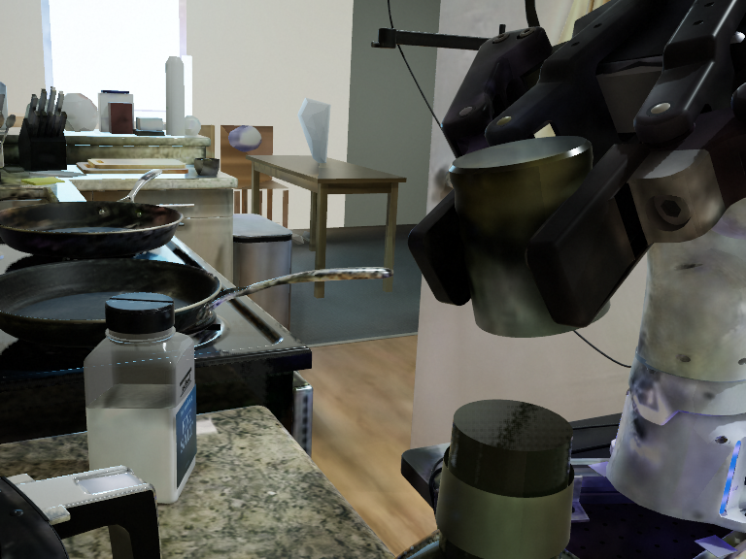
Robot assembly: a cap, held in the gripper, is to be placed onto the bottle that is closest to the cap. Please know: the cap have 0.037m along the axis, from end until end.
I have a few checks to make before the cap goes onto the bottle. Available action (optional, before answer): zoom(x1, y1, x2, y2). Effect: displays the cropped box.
zoom(286, 99, 746, 559)
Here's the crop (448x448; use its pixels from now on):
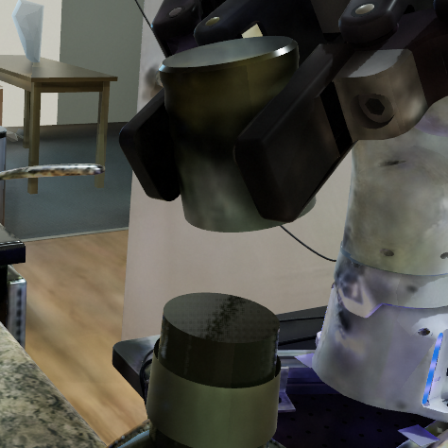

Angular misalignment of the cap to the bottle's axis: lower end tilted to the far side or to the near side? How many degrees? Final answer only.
Far side, 6°

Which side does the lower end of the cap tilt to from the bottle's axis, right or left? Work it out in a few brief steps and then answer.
Lower end at [248, 205]
30 mm back along its center line: [230, 83]
If it were straight, that would be at [262, 79]
The difference has a component of 31.6 px left
At about 4.51 px/mm, that's 31.6 / 4.51 = 7.0 mm
Its top leans asin(7.0 / 30) = 13° that way, so its lower end points right
So: Right

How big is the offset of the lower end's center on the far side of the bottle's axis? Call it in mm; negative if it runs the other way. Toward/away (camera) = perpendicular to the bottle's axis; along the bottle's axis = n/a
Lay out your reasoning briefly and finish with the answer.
Lower end at [248, 205], bottle at [220, 315]
Gap along the axis ≈ 25.9 mm
Pushed straight on, it lands at [237, 306]
Its miss has a component of 11.9 px to the far side
Scale that way ≈ 1.68 px/mm
Offset = 11.9 / 1.68 = 7.1 mm
So: 7.1

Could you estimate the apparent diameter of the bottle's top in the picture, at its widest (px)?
117 px

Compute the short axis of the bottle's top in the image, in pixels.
48 px

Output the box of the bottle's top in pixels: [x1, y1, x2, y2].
[163, 292, 279, 342]

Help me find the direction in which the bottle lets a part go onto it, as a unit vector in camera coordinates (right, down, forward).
[-0.05, 0.97, 0.25]

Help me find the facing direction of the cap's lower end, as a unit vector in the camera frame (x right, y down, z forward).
[0.20, 0.93, 0.29]

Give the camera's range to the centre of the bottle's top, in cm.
18.0 cm
